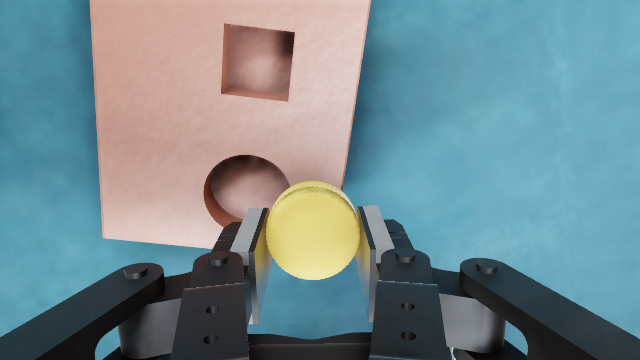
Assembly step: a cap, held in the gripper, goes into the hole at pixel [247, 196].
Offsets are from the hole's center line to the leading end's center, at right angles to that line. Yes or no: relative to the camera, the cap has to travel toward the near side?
Yes
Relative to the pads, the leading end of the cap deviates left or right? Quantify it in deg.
0°
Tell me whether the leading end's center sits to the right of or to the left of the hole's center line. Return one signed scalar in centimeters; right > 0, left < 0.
2.46
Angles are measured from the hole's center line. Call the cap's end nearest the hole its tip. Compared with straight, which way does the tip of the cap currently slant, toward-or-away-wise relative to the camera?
Away from the camera
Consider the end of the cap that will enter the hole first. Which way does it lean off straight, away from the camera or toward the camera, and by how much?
Away from the camera, 17°
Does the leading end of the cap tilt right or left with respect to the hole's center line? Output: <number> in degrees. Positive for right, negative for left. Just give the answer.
3
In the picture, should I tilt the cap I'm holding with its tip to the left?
Yes
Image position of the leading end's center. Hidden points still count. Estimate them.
x=313, y=223
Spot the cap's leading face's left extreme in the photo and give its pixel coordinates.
x=270, y=216
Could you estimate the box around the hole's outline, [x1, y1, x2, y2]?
[203, 154, 291, 235]
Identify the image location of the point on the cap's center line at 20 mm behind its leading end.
x=313, y=234
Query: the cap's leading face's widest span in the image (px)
86 px
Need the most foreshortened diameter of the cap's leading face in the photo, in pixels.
85 px
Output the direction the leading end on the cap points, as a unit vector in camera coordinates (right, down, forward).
[-0.01, -0.07, 1.00]
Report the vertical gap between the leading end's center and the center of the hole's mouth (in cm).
0.71 cm
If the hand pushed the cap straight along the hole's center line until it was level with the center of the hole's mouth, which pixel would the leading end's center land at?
x=313, y=214
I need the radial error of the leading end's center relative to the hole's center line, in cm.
2.48 cm
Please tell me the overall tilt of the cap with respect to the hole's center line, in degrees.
17°
